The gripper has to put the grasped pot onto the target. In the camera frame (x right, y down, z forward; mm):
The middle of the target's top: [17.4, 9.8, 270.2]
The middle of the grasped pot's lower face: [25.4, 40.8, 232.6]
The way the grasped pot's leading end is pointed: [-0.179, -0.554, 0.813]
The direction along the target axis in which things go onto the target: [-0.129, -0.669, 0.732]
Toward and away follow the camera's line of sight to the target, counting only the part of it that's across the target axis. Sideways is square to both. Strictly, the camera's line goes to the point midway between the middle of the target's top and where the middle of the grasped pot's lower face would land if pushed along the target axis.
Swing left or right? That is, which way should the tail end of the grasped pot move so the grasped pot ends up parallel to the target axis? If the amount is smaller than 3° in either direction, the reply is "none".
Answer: left
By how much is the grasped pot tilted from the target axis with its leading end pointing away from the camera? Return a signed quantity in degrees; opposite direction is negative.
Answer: 7
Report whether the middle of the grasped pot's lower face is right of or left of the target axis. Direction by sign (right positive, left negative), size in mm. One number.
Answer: 2.2
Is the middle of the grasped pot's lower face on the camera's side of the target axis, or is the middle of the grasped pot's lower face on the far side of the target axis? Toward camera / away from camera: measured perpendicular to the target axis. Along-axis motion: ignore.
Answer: camera's side
